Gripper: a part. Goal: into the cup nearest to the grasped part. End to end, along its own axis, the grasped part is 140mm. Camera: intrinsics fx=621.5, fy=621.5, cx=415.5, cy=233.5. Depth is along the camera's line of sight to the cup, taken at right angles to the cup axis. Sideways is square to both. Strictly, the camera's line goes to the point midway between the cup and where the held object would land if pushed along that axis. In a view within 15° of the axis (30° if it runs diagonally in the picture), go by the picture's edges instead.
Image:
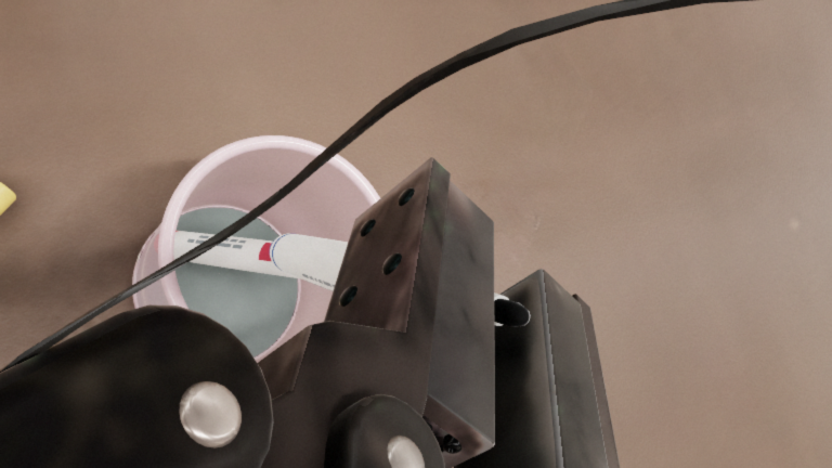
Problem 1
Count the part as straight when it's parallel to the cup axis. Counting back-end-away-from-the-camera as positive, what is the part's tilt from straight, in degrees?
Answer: -9.5 degrees
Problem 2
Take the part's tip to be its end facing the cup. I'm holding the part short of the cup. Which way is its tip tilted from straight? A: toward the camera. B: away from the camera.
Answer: B
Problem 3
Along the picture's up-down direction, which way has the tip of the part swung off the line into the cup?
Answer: Upward
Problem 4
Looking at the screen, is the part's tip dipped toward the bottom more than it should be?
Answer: No
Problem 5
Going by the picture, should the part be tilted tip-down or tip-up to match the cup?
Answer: tip-down
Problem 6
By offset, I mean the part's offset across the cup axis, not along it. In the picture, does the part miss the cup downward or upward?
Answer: It misses upward in the picture.
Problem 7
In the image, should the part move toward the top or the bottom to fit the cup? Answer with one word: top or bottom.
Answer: bottom
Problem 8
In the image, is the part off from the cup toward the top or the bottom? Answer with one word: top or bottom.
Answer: top
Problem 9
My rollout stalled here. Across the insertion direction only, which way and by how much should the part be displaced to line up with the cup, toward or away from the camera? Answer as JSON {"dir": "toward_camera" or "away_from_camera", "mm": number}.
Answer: {"dir": "away_from_camera", "mm": 2.7}
